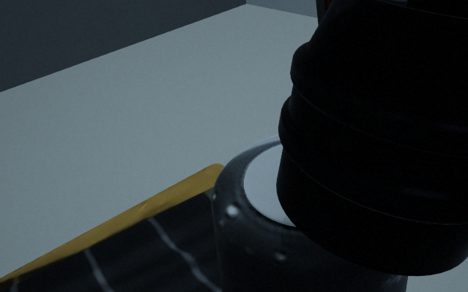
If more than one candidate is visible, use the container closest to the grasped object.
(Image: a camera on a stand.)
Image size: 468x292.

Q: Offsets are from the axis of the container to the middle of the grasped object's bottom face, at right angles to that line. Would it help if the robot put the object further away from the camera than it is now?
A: Yes
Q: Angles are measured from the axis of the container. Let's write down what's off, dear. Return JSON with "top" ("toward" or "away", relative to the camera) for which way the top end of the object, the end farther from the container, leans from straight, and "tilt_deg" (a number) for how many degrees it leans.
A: {"top": "away", "tilt_deg": 6}
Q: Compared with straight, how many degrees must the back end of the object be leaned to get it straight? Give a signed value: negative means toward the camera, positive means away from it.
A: -6°
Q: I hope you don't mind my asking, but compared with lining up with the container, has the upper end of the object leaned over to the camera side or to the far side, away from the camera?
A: Far side
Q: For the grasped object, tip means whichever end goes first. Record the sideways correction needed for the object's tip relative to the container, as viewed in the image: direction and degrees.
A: Right, 12°
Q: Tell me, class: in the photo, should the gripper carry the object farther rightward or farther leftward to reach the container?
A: It should carry it farther leftward.
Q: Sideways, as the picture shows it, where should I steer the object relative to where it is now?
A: Further left
